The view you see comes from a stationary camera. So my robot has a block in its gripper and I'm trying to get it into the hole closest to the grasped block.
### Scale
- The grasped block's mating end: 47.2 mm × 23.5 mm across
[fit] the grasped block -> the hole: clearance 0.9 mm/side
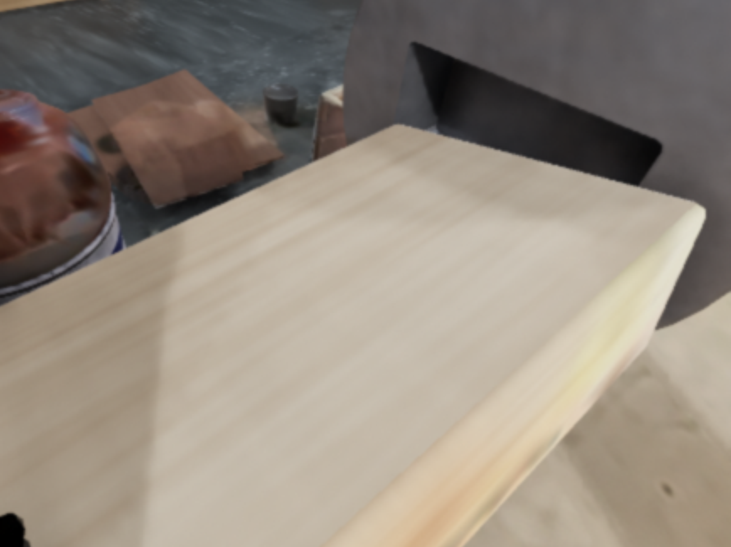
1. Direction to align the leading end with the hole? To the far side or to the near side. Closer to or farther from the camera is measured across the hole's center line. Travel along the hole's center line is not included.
Far side
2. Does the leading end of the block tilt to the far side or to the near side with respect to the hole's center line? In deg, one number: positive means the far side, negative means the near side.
-3
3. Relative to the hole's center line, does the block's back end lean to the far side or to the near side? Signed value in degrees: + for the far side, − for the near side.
3
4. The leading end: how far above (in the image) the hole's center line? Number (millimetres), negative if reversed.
-12.1
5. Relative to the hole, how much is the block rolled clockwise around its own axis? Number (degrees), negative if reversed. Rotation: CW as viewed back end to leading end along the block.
-13
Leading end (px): x=507, y=219
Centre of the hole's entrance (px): x=492, y=148
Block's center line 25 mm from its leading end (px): x=398, y=294
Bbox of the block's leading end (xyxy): [397, 120, 715, 347]
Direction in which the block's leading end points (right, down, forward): [0.79, -0.46, 0.41]
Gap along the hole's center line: 15.7 mm
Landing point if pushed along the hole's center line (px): x=557, y=186
